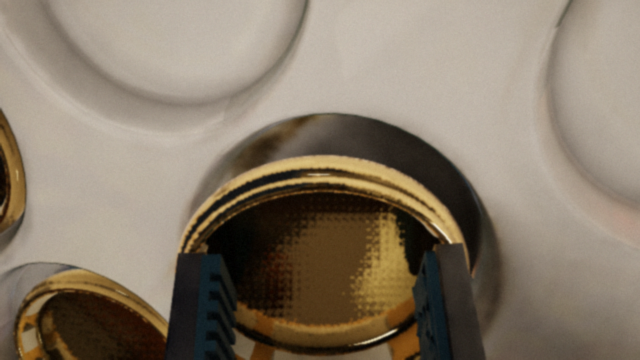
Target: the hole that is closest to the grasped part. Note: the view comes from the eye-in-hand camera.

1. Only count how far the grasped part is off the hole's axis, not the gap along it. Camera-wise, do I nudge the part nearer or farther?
farther
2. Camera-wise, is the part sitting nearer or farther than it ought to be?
nearer
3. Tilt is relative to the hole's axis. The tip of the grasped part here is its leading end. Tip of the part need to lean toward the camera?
No
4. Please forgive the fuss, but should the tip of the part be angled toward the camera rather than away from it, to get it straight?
No
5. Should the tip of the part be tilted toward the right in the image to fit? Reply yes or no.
yes
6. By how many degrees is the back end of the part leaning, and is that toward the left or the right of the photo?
15°, toward the right.
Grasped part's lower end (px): [322, 265]
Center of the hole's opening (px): [336, 266]
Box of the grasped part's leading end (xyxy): [184, 151, 460, 352]
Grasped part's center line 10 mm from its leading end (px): [322, 297]
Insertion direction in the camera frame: [0.22, -0.44, 0.87]
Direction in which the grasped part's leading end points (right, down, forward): [-0.01, -0.59, 0.81]
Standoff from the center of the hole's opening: 12.3 mm
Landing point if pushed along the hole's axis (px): [332, 238]
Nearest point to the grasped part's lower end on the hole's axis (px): [326, 294]
